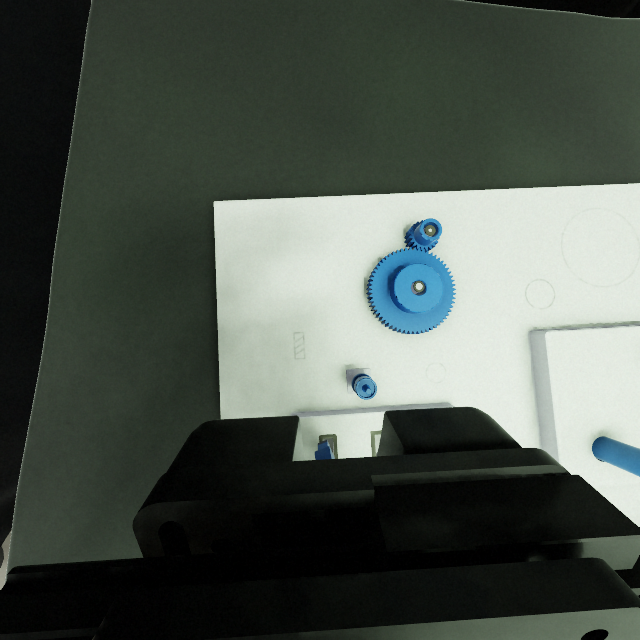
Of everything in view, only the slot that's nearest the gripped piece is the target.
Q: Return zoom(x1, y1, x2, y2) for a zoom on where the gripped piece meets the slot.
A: zoom(300, 390, 400, 490)
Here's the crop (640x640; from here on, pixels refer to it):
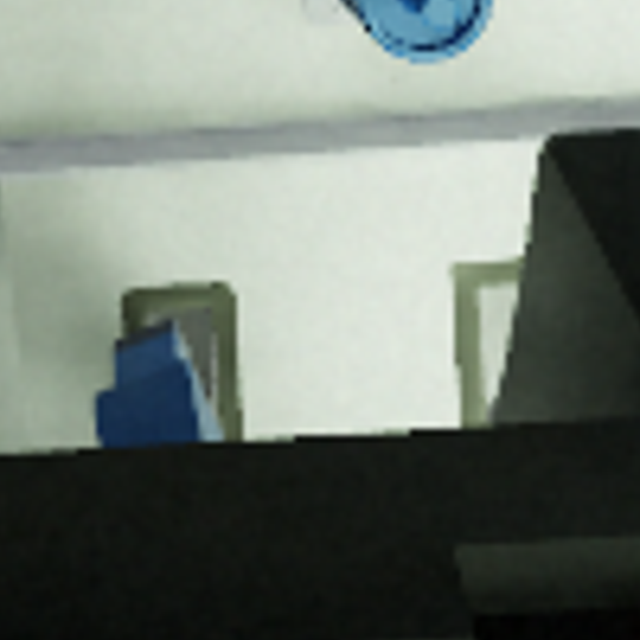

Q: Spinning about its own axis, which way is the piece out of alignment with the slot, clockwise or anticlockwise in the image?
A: It's out anticlockwise.

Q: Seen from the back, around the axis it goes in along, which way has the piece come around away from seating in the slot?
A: Counterclockwise

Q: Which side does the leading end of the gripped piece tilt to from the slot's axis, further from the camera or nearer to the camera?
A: nearer

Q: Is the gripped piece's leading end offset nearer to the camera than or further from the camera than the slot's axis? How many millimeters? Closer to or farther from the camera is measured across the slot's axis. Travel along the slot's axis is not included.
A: 4.9 mm nearer

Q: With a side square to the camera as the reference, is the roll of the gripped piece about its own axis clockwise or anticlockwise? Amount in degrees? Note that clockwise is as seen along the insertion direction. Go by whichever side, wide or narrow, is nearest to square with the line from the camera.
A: 18 degrees anticlockwise
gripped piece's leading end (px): (177, 410)
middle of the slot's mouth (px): (183, 402)
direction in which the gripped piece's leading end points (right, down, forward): [-0.02, -0.09, 1.00]
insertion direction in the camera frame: [-0.02, 0.06, 1.00]
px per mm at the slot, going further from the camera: 9.7
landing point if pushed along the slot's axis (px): (171, 357)
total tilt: 9 degrees
